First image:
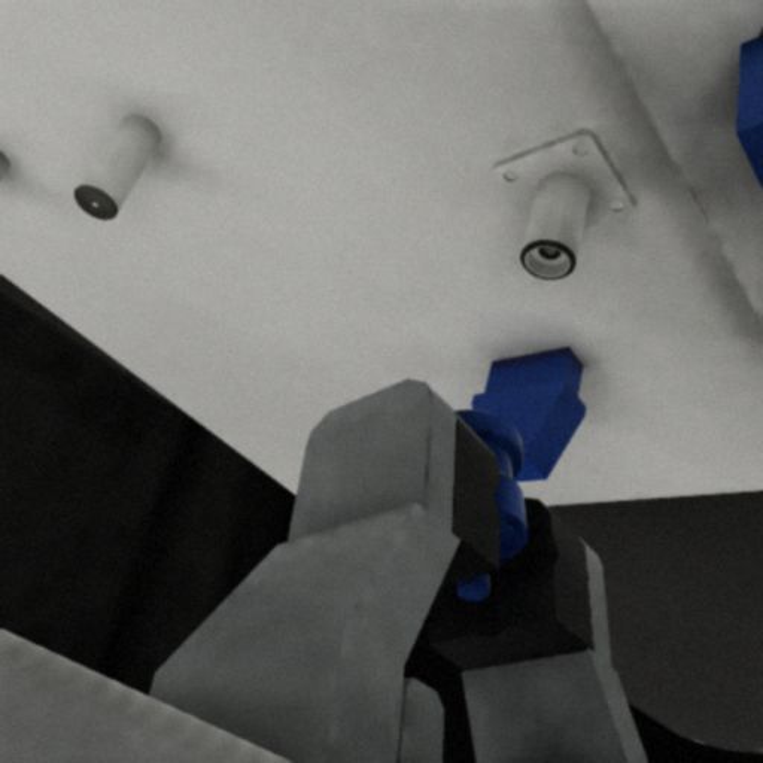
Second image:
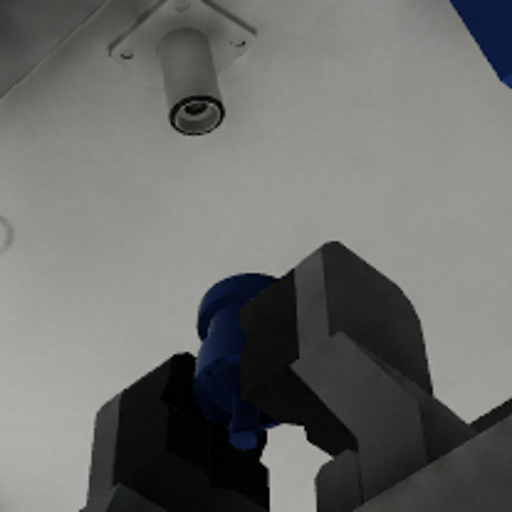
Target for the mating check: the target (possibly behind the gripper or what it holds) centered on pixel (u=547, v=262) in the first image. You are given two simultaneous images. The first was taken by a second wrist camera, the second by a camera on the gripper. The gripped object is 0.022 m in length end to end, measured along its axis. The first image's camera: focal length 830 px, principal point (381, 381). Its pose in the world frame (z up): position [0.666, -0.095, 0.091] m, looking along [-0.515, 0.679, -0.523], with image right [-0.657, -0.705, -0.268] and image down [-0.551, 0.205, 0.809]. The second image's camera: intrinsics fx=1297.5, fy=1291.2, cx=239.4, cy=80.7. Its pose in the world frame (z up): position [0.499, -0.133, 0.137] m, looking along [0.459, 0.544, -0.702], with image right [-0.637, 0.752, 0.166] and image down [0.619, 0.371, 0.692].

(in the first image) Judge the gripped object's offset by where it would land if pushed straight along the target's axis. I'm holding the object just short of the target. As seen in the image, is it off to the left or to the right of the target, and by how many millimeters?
To the left, 5.2 mm
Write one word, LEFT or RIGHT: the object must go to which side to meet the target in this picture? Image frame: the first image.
RIGHT
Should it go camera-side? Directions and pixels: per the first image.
Yes.
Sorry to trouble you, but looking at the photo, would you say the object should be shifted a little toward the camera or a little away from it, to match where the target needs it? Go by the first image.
toward
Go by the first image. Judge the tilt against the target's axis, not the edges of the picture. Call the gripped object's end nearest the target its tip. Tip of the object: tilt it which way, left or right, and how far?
13.8° to the right
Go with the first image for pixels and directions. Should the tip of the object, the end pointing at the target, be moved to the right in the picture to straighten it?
Yes
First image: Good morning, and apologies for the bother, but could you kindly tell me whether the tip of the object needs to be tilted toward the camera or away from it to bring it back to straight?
Toward
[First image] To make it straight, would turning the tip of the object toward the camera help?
Yes
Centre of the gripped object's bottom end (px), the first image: (465, 443)
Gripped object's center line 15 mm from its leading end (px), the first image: (471, 540)
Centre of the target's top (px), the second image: (197, 117)
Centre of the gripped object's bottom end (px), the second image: (253, 312)
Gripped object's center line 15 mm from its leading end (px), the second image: (249, 394)
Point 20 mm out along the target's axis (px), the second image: (218, 220)
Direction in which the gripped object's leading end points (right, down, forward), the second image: [0.04, -0.53, 0.85]
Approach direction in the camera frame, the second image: [-0.17, -0.69, 0.70]
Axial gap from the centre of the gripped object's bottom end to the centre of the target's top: 32.6 mm
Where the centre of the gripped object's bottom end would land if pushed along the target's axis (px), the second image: (216, 138)
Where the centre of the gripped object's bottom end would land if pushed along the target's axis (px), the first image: (511, 264)
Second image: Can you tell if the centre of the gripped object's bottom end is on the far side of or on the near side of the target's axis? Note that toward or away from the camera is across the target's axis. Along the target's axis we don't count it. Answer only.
Far side
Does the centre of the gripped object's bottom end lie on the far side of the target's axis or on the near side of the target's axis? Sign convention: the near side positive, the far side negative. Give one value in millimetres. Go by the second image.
-5.3
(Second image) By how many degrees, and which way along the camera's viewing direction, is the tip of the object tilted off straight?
14.1° away from the camera
